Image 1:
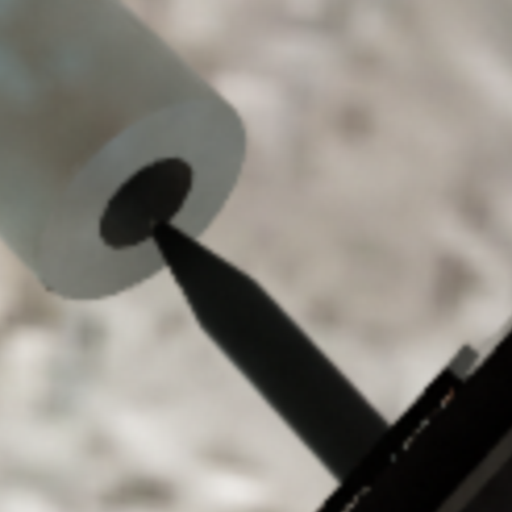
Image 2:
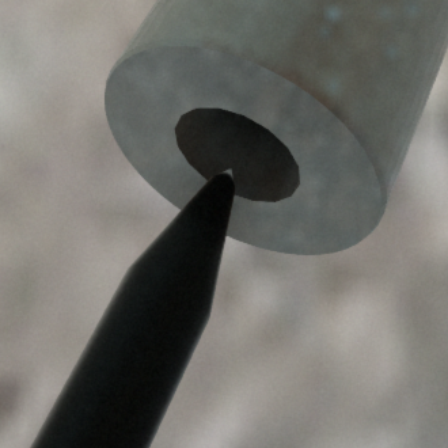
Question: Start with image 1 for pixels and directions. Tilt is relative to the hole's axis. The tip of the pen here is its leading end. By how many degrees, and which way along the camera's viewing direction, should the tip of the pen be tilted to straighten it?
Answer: 3.1° toward the camera
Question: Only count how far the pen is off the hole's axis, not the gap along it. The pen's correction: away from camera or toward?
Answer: Away from the camera.
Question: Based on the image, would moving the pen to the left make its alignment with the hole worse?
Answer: Yes
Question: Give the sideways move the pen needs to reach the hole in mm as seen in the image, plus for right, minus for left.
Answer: +0.9 mm
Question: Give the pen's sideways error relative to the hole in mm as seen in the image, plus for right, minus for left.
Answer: -0.9 mm
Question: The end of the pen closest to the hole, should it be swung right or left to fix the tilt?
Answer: It should be swung left.
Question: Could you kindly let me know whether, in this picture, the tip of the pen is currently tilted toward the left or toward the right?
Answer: The tip is tilted toward the right.
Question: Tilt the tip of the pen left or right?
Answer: Left
